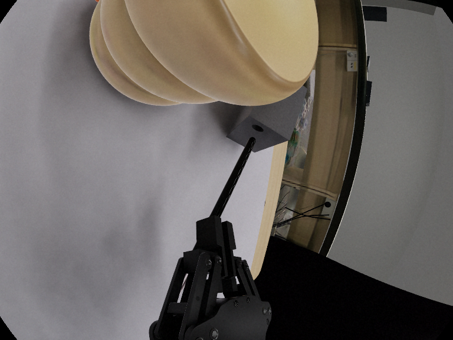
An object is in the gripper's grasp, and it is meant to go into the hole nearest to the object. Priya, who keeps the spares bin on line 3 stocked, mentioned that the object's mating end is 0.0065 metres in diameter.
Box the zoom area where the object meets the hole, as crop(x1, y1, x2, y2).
crop(220, 100, 320, 200)
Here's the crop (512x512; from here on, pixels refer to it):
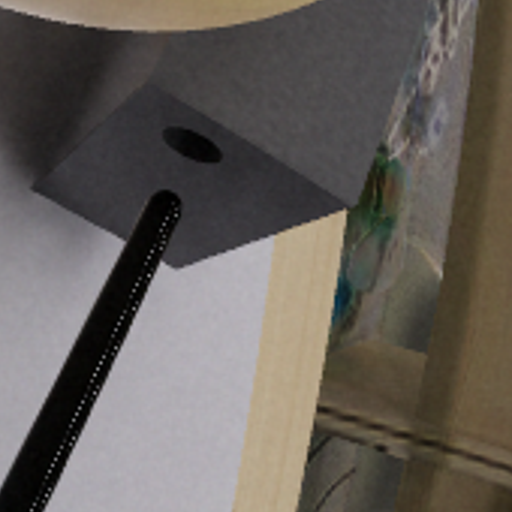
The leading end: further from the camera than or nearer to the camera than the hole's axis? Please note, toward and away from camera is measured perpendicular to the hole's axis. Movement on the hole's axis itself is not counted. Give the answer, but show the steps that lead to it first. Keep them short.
Leading end at [171, 193], hole at [192, 145]
Gap along the axis ≈ 5.9 mm
Pushed straight in, it lands at [185, 160]
Its miss has a component of 16.5 px further from the camera
Scale that way ≈ 2.63 px/mm
Offset = 16.5 / 2.63 = 6.3 mm
Answer: Further
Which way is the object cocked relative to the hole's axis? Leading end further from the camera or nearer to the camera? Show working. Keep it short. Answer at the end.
If it were straight, the object would be seen about 69° from end-on
It's seen about 61° from end-on
Its back end leans 69 - 61 = 8° nearer to the camera, so its leading end points further from the camera
Answer: Further
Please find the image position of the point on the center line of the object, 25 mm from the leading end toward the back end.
[104, 333]
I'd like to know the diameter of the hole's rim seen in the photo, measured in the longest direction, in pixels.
65
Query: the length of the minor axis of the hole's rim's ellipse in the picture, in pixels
26
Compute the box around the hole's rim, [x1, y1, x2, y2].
[161, 127, 222, 163]
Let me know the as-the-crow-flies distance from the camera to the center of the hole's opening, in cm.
14.2 cm
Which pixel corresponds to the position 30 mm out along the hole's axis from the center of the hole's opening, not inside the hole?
[109, 325]
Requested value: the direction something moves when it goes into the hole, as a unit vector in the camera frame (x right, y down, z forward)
[0.43, -0.89, 0.15]
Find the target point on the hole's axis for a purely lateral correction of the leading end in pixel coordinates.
[176, 179]
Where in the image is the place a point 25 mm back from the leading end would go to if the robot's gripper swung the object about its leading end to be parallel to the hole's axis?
[103, 339]
